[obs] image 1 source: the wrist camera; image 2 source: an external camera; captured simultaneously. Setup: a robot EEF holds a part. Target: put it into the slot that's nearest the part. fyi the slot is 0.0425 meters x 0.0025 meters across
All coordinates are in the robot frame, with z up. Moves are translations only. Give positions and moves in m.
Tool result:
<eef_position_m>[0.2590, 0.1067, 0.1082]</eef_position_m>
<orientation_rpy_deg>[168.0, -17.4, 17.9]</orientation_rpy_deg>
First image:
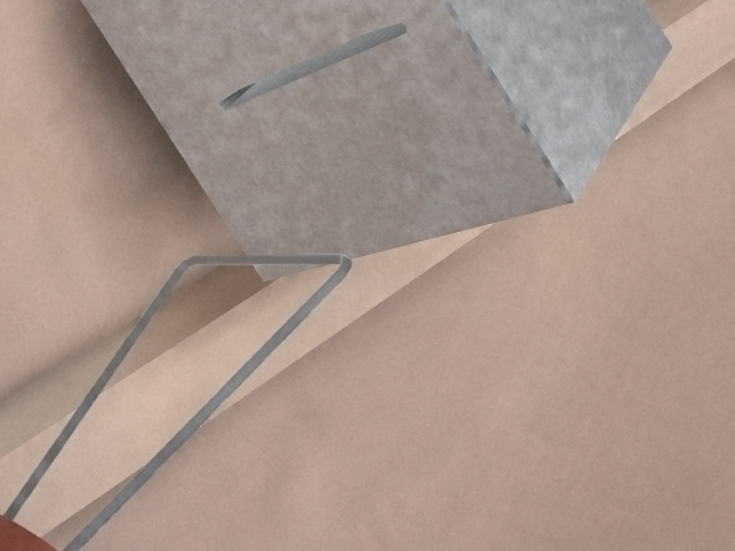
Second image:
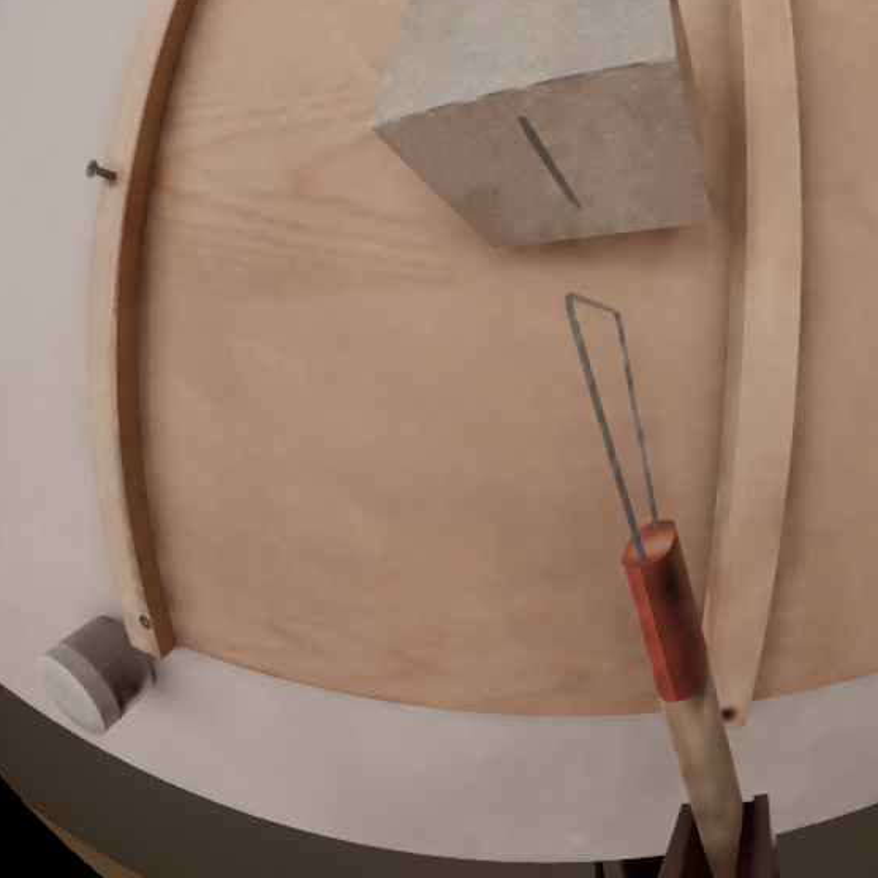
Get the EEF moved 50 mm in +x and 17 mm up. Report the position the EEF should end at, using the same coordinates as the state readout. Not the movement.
[0.3090, 0.1067, 0.1252]
